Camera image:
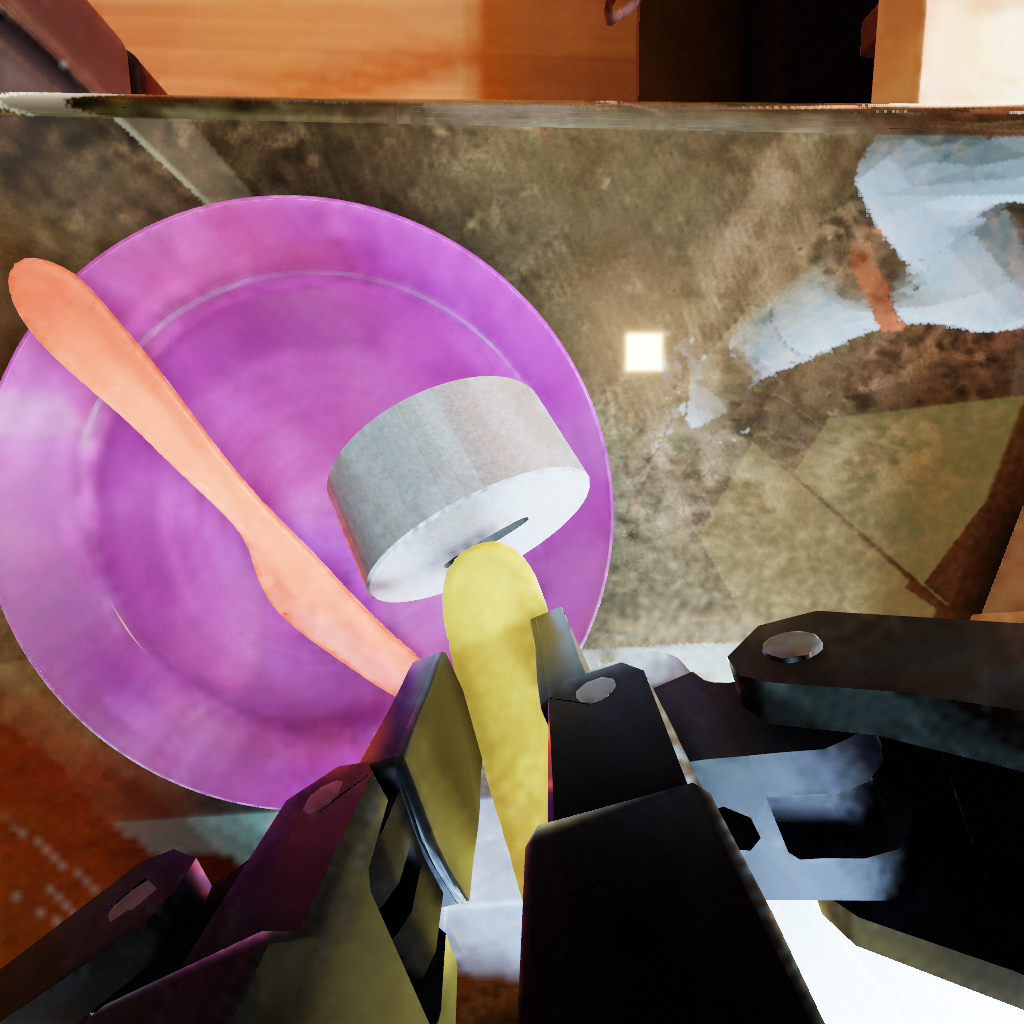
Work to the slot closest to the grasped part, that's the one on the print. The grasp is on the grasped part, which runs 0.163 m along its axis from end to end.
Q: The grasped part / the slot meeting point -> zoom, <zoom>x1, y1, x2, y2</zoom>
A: <zoom>320, 380, 800, 860</zoom>
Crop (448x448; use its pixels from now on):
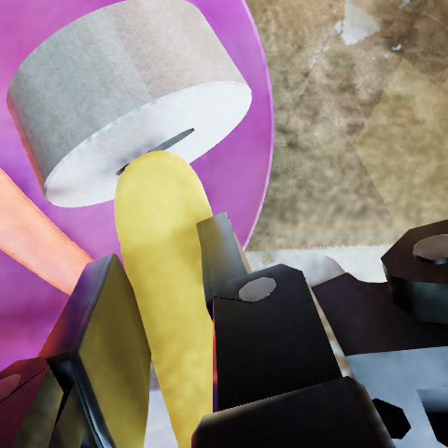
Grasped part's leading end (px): (145, 154)
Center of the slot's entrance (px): (154, 152)
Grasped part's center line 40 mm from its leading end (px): (195, 329)
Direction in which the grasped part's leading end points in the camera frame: [-0.29, -0.89, 0.36]
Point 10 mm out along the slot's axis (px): (172, 186)
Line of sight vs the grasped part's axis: 71°
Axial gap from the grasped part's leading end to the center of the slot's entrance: 1 mm
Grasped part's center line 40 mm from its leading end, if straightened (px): (228, 314)
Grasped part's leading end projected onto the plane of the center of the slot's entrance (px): (143, 149)
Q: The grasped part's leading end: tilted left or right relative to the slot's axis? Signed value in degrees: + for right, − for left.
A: 11
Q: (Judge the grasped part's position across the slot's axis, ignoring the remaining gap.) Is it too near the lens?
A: Yes
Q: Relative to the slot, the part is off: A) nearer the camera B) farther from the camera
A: A
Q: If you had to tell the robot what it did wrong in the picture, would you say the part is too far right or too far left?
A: I'd say it's too far left.
